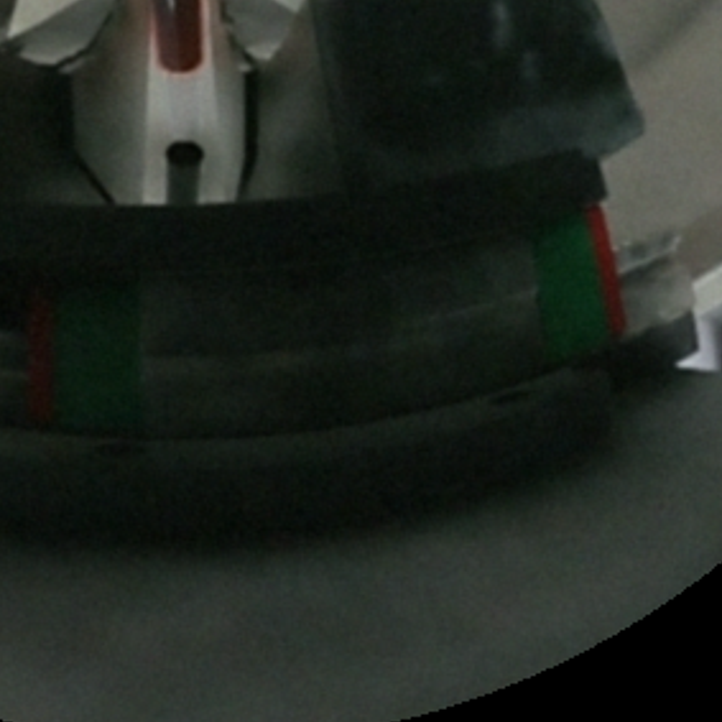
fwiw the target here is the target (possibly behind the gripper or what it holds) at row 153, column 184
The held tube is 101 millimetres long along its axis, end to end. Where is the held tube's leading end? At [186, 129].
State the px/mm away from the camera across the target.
2.2

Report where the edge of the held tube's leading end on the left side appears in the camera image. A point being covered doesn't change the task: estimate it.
[170, 129]

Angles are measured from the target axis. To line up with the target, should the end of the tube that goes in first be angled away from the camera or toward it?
toward

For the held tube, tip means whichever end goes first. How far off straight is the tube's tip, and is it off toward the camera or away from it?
8°, away from the camera

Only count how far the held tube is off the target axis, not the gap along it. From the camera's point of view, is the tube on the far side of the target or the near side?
The near side

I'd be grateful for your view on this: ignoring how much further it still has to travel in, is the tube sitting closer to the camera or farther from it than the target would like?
closer

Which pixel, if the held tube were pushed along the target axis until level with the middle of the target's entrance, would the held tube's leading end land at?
[184, 159]

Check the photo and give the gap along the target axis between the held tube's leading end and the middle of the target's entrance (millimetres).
15.5 mm

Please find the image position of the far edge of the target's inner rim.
[185, 141]

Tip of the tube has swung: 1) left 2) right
2

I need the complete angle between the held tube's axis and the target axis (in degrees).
9 degrees
